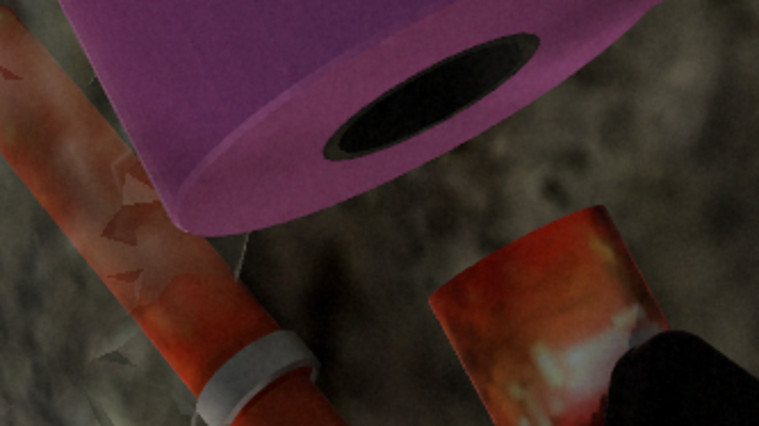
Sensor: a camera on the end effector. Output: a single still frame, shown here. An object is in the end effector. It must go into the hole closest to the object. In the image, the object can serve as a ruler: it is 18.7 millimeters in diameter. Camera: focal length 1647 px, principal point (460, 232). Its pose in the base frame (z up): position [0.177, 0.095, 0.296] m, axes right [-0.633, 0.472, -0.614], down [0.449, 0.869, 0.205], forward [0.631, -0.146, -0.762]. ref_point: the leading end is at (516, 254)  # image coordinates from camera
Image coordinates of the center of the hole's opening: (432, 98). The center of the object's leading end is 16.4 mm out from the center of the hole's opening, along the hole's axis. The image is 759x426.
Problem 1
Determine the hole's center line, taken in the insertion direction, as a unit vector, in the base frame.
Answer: [0.00, -1.00, 0.00]

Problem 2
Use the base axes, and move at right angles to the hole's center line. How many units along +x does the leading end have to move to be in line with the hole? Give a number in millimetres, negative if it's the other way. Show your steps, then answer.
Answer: Move right ≈ 0.0 mm, along [-0.79, 0.00, -0.62]
Move to the far side ≈ -2.5 mm, along [0.62, 0.00, -0.79]
x: 0.0 × -0.79 + -2.5 × 0.62 = -1.6 mm
Answer: -1.6

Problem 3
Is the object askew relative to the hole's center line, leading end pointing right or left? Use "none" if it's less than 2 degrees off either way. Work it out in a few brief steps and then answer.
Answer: Leading end at (516, 254)
10 mm back along its center line: (568, 348)
If it were straight, that would be at (568, 348)
The difference has a component of 0.3 px left
At about 10.81 px/mm, that's 0.3 / 10.81 = 0.0 mm
Its rear end leans asin(0.0 / 10) = 0° that way
Answer: none

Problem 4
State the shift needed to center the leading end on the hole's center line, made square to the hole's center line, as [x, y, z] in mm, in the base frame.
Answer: [-1.5, 0.0, 1.9]
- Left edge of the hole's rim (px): (339, 149)
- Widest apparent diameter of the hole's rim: 212 px
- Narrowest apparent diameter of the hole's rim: 48 px
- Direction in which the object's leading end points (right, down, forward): [-0.47, -0.87, 0.15]
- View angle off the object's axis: 83 degrees
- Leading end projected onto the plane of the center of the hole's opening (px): (434, 104)
